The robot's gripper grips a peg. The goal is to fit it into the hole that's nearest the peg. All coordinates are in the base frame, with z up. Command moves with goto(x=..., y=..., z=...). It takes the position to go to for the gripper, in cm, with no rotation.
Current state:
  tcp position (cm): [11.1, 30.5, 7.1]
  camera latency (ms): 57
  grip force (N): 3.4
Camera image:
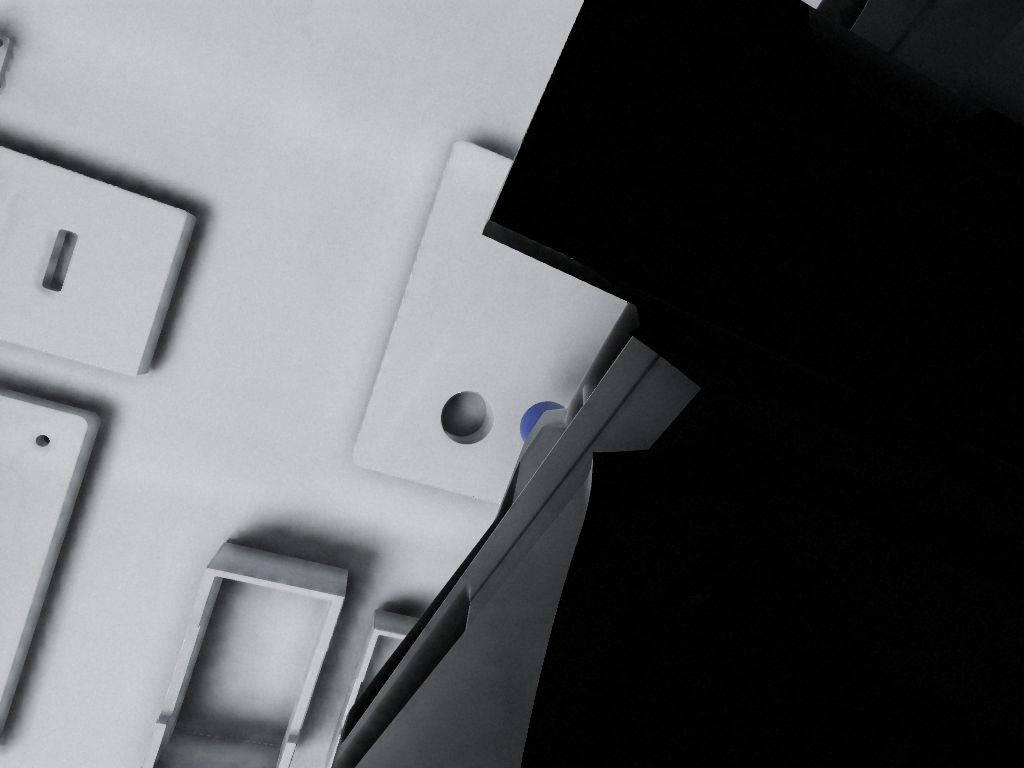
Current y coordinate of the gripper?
30.5
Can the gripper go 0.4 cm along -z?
goto(x=11.1, y=30.5, z=6.7)
